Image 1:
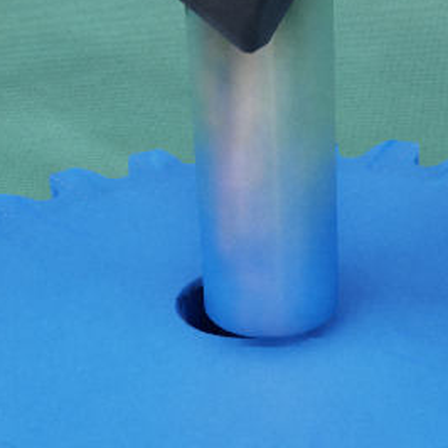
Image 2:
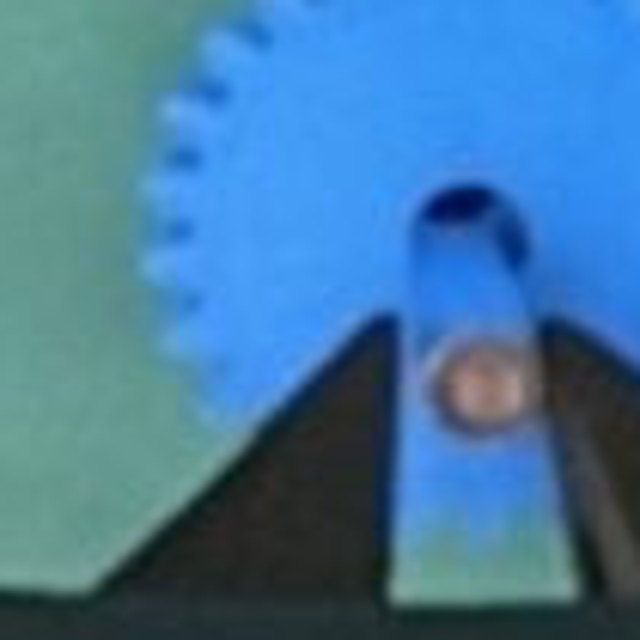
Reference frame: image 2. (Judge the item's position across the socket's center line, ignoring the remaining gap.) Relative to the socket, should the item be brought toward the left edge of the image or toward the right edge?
It should be brought toward the right edge.
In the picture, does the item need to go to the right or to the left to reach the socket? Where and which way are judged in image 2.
It needs to go to the right.
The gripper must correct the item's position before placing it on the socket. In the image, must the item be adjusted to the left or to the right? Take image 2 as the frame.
To the right
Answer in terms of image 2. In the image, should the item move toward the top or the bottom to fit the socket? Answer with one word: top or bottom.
top
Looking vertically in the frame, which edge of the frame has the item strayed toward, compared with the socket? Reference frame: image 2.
The bottom edge
